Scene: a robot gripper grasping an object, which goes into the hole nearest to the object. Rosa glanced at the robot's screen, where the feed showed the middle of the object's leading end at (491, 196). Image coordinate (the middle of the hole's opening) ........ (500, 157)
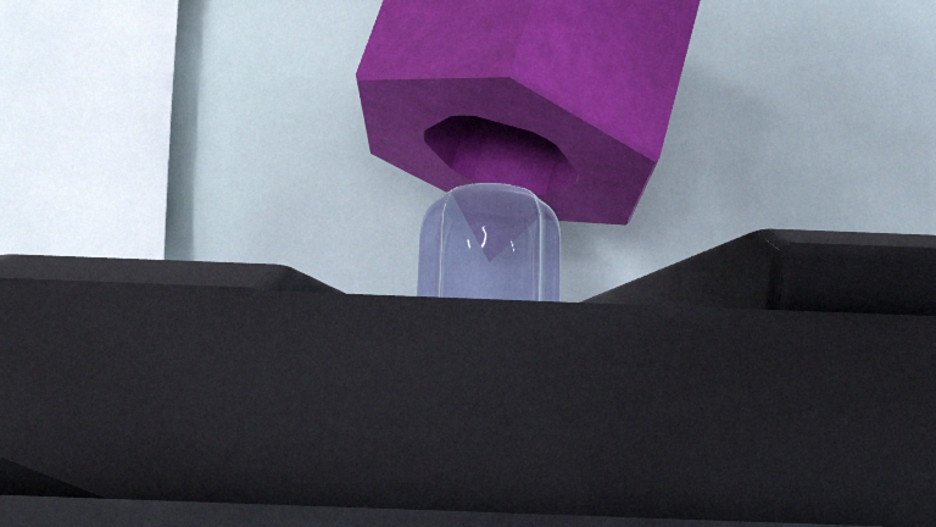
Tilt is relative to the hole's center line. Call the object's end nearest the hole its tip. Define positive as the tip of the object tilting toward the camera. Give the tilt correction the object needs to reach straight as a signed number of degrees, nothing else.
3

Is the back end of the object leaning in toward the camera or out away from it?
toward

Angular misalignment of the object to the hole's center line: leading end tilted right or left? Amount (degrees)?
left, 14°

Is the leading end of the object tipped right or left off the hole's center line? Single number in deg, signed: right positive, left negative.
-14

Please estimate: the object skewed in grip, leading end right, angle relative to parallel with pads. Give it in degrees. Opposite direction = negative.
0

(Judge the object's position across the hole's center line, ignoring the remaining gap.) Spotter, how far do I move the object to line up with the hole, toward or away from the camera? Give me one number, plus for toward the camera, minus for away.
+6.4 mm

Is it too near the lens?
No
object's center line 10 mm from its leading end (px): (489, 266)
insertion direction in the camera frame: [0.28, -0.91, 0.30]
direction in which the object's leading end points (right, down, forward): [0.03, -0.94, 0.34]
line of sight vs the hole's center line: 66°
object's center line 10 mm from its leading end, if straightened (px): (470, 263)
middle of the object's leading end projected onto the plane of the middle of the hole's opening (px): (497, 176)
